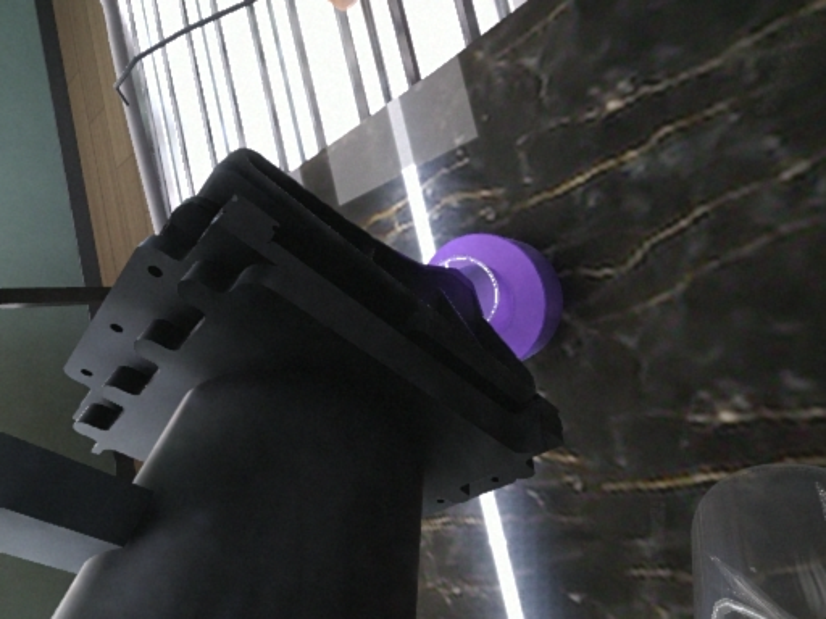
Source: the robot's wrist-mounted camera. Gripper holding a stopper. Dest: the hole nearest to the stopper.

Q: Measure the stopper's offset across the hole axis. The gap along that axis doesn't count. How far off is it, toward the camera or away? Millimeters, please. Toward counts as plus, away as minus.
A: -3.6 mm

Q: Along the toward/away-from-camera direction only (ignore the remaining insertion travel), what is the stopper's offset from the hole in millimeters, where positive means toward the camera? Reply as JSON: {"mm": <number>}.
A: {"mm": -3.6}

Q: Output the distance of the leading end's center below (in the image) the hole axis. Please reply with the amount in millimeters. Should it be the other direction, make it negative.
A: -5.4

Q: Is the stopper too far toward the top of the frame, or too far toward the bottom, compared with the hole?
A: Too far toward the top

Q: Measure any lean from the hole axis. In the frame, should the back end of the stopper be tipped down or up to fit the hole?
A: up

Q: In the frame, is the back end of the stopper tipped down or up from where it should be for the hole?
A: down

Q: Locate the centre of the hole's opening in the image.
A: (475, 304)

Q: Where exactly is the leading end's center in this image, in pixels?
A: (462, 294)

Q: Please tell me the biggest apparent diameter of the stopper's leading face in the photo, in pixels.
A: 78

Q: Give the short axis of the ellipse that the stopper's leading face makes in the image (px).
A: 71

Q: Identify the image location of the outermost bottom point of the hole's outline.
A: (478, 343)

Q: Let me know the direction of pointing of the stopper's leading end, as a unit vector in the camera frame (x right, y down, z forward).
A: [0.51, -0.19, 0.84]

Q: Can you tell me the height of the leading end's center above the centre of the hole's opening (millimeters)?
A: 5.2

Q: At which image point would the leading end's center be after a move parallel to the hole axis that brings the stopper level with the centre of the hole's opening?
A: (467, 293)

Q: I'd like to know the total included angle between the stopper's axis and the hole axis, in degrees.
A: 8
